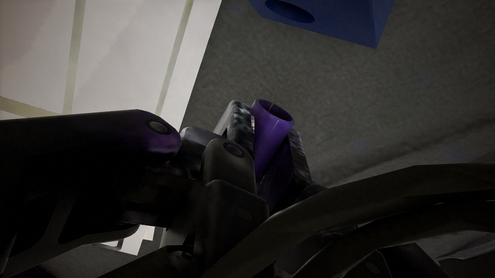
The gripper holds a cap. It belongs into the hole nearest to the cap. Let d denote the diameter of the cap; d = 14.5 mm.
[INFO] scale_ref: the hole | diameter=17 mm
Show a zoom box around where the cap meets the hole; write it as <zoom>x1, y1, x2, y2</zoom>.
<zoom>160, 0, 410, 250</zoom>
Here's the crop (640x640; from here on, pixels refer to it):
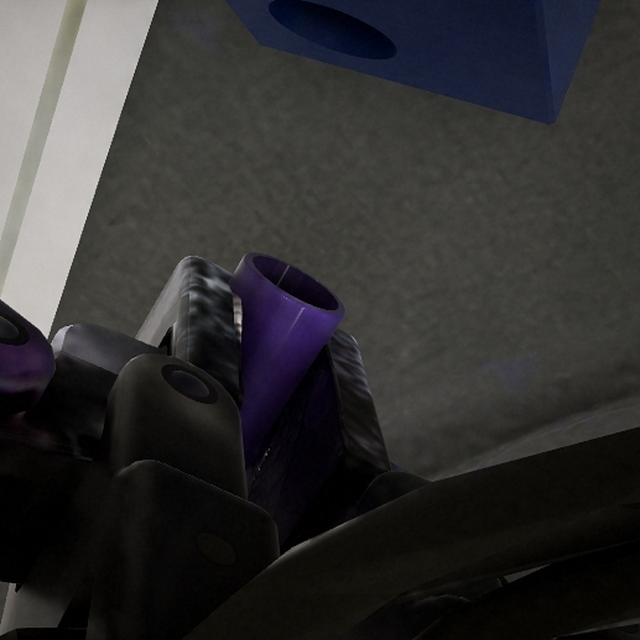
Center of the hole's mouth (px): (332, 30)
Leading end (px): (296, 282)
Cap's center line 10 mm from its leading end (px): (257, 348)
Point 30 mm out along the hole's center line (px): (247, 256)

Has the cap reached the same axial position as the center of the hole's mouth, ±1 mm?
No
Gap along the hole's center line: 31.0 mm
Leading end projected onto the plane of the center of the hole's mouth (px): (384, 46)
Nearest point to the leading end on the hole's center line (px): (244, 264)

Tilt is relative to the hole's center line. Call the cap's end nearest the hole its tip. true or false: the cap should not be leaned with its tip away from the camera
false

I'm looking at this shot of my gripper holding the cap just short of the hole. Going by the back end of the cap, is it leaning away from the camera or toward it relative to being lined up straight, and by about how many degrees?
Away from the camera, 19°

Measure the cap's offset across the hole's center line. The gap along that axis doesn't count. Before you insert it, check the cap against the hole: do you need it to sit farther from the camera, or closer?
Farther

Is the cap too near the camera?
Yes

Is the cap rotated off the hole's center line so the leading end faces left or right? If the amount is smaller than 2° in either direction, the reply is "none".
Right
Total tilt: 21°
